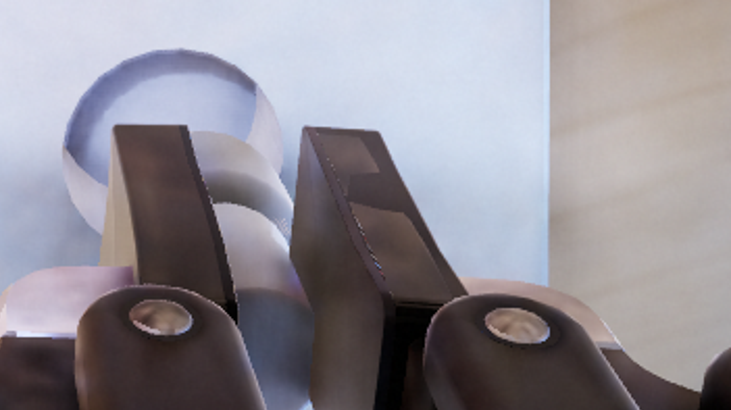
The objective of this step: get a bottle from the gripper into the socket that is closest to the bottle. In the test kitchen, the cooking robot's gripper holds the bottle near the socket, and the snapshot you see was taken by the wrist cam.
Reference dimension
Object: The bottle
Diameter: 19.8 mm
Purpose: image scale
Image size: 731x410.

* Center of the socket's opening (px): (172, 154)
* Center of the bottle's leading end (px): (197, 209)
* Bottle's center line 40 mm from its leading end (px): (249, 354)
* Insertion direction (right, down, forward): [-0.01, -0.26, 0.97]
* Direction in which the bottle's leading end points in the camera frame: [-0.01, -0.23, 0.97]
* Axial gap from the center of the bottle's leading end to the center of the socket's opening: 1.9 mm
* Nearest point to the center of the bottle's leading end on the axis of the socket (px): (174, 160)
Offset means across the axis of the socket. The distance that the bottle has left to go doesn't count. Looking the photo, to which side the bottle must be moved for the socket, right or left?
Left
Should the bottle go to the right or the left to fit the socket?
It should go to the left.
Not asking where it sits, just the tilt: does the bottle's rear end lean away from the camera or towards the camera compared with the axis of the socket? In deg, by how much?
Towards, 1.4°
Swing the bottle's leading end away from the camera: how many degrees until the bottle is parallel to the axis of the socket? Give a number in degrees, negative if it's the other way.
-1.4
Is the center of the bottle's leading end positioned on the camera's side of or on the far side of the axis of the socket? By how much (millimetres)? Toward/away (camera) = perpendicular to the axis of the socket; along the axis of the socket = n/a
Far side, 6.6 mm
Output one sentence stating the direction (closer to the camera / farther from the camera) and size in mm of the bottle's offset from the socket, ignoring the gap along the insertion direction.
The bottle is 6.6 mm farther from the camera.
